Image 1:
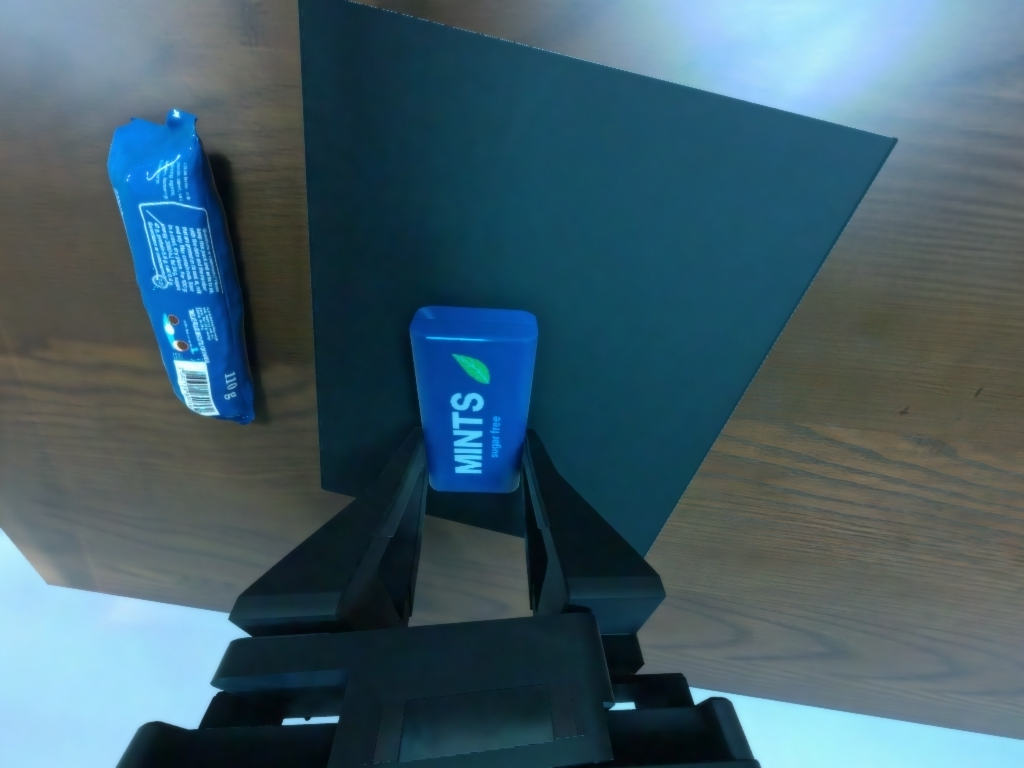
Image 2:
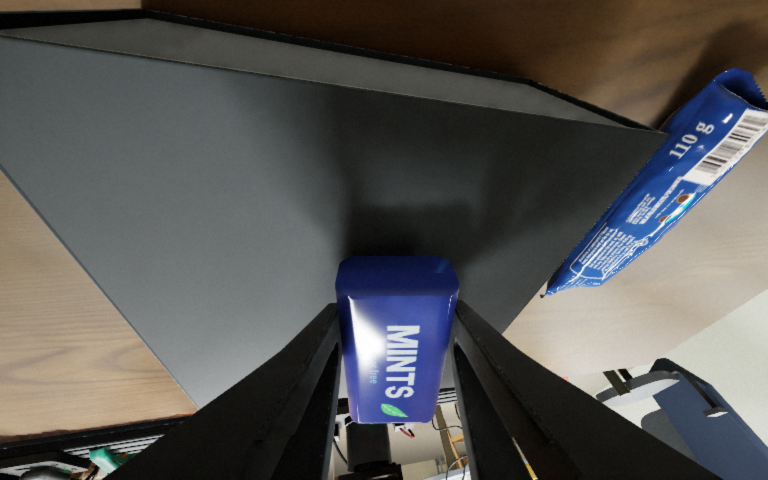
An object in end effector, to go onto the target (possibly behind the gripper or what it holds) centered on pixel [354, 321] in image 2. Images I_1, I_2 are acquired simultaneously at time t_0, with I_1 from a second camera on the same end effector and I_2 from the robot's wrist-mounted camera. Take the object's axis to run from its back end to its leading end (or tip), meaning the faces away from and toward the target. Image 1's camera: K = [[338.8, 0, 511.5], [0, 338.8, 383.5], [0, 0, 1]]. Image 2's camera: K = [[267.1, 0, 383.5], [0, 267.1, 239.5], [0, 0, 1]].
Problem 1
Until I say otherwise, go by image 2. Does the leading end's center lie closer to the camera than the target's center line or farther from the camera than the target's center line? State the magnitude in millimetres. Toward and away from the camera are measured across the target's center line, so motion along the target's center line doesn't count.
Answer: 8.0 mm closer

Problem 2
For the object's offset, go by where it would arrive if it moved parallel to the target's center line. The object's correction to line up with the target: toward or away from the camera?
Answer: Away

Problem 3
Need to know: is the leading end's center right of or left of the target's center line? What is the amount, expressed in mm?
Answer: 17.3 mm right

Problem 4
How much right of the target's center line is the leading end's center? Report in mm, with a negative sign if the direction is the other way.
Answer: 17.3

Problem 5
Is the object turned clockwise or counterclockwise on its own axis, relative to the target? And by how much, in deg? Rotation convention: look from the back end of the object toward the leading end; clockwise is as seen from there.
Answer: 8 degrees counterclockwise

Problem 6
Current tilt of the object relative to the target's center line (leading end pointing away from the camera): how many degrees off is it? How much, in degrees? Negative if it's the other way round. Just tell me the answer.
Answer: 12

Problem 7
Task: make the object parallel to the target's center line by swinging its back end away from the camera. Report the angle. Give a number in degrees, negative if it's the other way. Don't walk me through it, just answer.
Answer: 12
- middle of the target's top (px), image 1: [521, 367]
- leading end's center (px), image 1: [477, 393]
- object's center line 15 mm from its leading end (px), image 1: [474, 418]
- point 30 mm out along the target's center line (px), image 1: [514, 401]
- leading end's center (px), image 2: [392, 327]
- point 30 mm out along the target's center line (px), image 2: [358, 388]
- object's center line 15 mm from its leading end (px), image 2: [394, 357]
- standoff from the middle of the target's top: 10.3 mm
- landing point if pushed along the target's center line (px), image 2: [389, 307]
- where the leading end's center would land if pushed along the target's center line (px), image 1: [481, 382]

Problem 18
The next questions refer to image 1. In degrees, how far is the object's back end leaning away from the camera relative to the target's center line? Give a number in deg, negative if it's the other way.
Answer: 9

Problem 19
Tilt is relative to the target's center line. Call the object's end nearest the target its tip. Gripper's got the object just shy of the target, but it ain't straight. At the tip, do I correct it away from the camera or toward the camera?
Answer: Away

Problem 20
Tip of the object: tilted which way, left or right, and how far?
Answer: 10° to the left

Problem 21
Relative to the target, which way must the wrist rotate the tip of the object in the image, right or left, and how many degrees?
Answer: Right, 10 degrees
